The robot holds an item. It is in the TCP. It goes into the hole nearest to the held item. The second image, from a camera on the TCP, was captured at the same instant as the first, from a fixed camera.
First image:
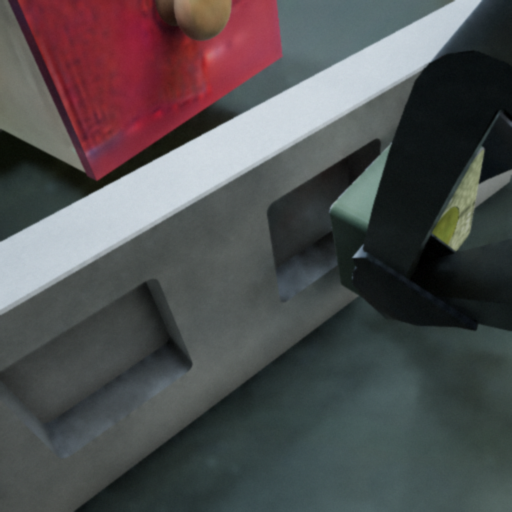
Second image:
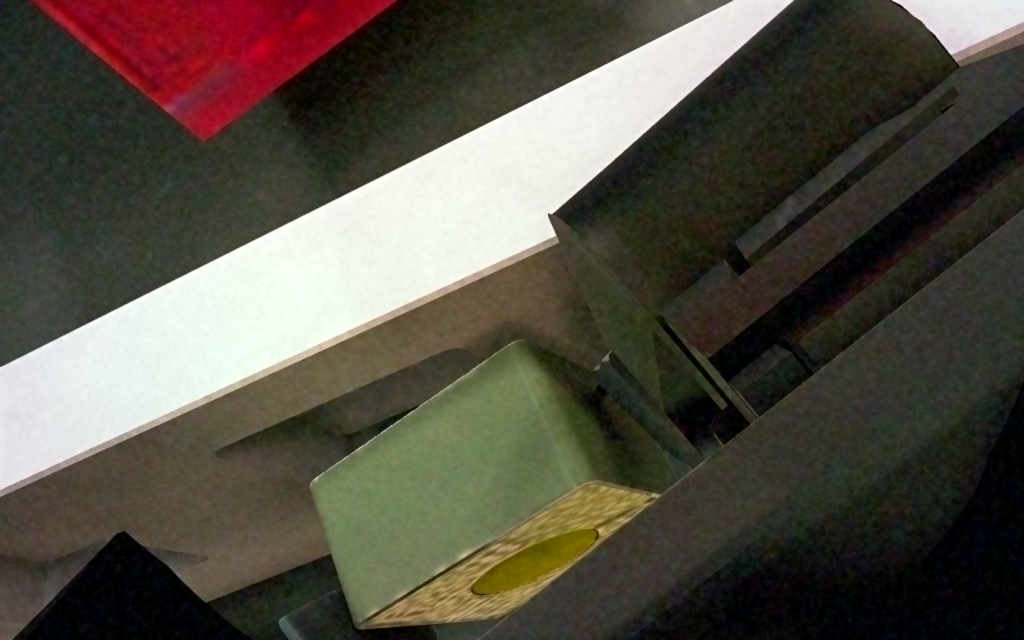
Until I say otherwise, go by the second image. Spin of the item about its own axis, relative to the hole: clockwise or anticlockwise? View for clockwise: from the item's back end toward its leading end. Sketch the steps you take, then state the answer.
Across its leading end, its midline runs from (384, 496) to (583, 364)
Matched to the hole, that would run from (374, 494) to (590, 368)
So it's rolled about 8° anticlockwise
Final answer: Anticlockwise

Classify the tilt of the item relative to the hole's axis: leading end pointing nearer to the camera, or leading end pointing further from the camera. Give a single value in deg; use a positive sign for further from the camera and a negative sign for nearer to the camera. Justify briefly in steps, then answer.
If it were straight, the item would be seen about 70° from end-on
It's seen about 68° from end-on
Its back end leans 70 - 68 = 2° nearer to the camera, so its leading end points further from the camera
Final answer: 2

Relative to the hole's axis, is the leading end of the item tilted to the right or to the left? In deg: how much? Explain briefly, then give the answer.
Leading end at (479, 433)
20 mm back along its center line: (534, 558)
If it were straight, that would be at (515, 566)
The difference has a component of 20.5 px to the right
At about 7.3 px/mm, that's 20.5 / 7.3 = 2.8 mm
Its back end leans asin(2.8 / 20) = 8° that way, so its leading end points to the left
Final answer: Left, 8°

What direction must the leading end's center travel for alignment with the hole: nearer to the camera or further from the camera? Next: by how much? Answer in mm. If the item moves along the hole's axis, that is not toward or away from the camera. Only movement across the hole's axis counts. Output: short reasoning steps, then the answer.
The second image: leading end at (479, 433), hole at (399, 434)
The first image: leading end at (375, 207), hole at (328, 224)
Let g be the gap along the axis, d the offset away from the second image's camera, and s the offset to the right in the second image
s ≈ 11.8 mm
In the second image it looks 2.5 mm out along the axis: 0.93 g + 0.36 d - 0.02 s = 2.5
In the first image it looks -11.6 mm across the axis (down is positive): 0.84 d - 0.55 s = -11.6
Solving: g = 5.3 mm, d = -6.1 mm
Final answer: Further, 6.1 mm
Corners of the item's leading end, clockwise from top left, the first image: (414, 117), (411, 207), (340, 287), (327, 207)
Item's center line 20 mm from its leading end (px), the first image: (438, 237)
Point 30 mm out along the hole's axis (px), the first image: (410, 282)
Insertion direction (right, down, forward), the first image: [-0.61, -0.52, 0.60]
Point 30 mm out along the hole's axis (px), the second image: (442, 631)
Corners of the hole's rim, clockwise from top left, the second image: (207, 454), (459, 343), (559, 418), (356, 500)
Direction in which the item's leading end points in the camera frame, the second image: [-0.39, -0.80, 0.46]
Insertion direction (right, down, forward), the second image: [-0.26, -0.86, 0.45]
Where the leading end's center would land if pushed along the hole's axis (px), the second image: (471, 400)
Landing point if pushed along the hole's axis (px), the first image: (361, 198)
